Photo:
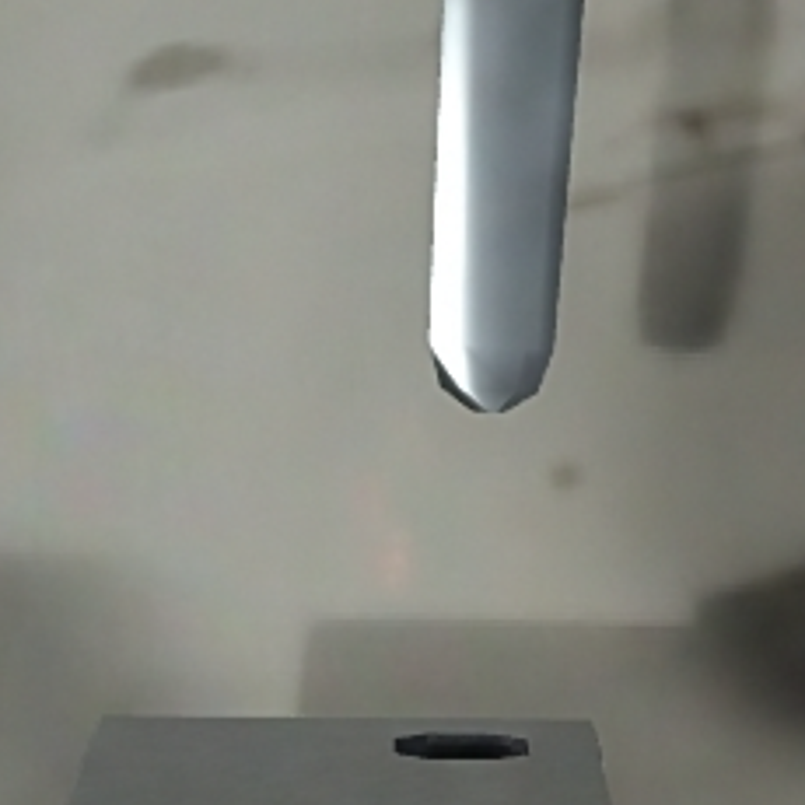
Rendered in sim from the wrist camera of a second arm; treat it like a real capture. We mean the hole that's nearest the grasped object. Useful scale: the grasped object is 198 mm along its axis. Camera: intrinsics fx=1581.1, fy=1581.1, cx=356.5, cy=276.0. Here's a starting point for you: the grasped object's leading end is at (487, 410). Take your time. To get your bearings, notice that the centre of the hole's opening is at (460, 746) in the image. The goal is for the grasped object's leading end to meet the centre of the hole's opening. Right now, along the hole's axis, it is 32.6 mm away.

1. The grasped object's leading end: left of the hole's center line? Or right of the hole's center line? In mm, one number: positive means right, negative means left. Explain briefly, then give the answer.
Leading end at (487, 410), hole at (460, 746)
Gap along the axis ≈ 32.6 mm
Pushed straight in, it lands at (484, 739)
Its miss has a component of 23.1 px right
Scale that way ≈ 10.6 px/mm
Offset = 23.1 / 10.6 = 2.2 mm
Answer: 2.2
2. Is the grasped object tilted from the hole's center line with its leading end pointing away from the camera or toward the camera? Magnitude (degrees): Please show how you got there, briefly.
If it were straight, the grasped object would be seen about 73° from end-on
It's seen about 85° from end-on
Its rear end leans 85 - 73 = 12° away from the camera, so its leading end points toward the camera
Answer: 12° toward
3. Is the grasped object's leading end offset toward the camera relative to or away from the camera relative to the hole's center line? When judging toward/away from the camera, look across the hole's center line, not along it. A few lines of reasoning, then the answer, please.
Leading end at (487, 410), hole at (460, 746)
Gap along the axis ≈ 32.6 mm
Pushed straight in, it lands at (484, 739)
Its miss has a component of 7.2 px away from the camera
Scale that way ≈ 5.32 px/mm
Offset = 7.2 / 5.32 = 1.4 mm
Answer: Away
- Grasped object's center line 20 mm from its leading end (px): (500, 190)
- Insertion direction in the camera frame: [0.01, 0.98, 0.22]
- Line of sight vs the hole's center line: 61°
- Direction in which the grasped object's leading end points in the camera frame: [-0.06, 1.00, 0.00]
